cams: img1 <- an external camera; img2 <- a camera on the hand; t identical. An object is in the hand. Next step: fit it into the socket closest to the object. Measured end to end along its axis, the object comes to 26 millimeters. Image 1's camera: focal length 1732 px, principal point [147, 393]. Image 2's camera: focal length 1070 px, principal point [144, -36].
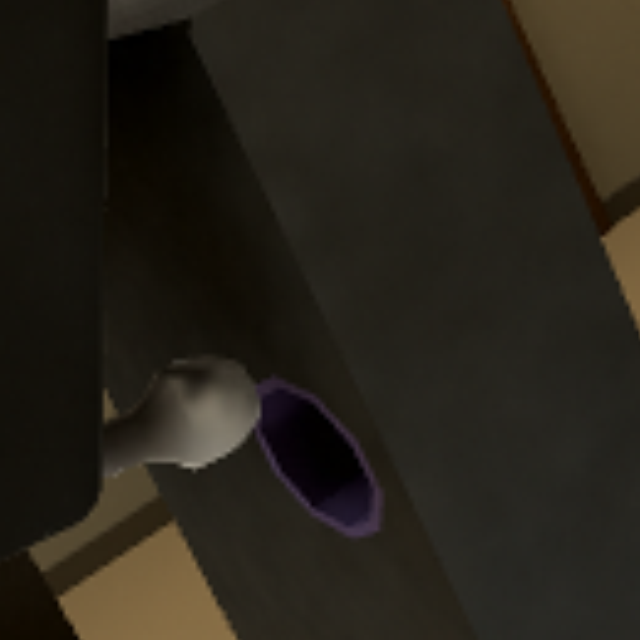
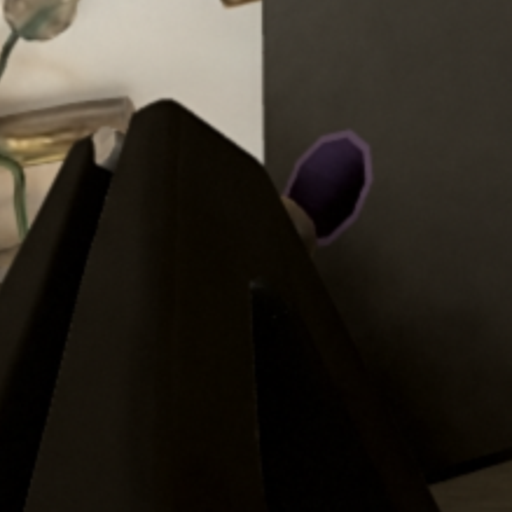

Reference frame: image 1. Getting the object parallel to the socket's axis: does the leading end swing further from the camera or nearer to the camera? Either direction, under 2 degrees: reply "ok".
further
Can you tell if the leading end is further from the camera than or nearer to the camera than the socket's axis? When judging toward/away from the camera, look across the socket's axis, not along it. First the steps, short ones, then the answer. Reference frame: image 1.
Image 1: leading end at [245, 389], socket at [314, 458]
Image 2: leading end at [300, 245], socket at [325, 188]
Let g be the gap along the axis, d the offset away from image 1's camera, and s the offset downward in image 1
s ≈ -6.0 mm
In image 1 it looks 0.8 mm out along the axis: 0.9 g + 0.43 d + 0.01 s = 0.8
In image 2 it looks 5.7 mm across the axis (down is positive): -0.9 d - 0.43 s = 5.7
Solving: g = 2.6 mm, d = -3.5 mm
Answer: nearer
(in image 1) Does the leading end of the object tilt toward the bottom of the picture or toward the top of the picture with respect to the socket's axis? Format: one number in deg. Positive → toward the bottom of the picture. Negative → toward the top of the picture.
11
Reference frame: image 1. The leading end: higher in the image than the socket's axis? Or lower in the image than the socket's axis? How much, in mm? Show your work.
Leading end at [245, 389], socket at [314, 458]
Gap along the axis ≈ 2.7 mm
Pushed straight in, it lands at [277, 366]
Its miss has a component of 95.6 px toward the top of the picture
Scale that way ≈ 15.99 px/mm
Offset = 95.6 / 15.99 = 6.0 mm
Answer: higher, 6.0 mm
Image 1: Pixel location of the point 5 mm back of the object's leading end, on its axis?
[173, 421]
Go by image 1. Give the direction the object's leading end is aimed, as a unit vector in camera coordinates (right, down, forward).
[0.88, -0.38, 0.26]
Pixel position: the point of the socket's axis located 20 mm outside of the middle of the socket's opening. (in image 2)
[164, 102]
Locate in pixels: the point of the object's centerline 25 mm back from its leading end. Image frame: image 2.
[110, 153]
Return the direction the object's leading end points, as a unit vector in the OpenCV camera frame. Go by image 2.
[0.68, 0.44, 0.58]
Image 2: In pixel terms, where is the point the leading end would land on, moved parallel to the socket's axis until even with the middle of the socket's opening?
[321, 255]
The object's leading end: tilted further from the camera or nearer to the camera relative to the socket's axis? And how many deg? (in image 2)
further, 12 degrees
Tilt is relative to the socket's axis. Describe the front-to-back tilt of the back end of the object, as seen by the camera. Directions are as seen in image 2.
Leaning toward the camera
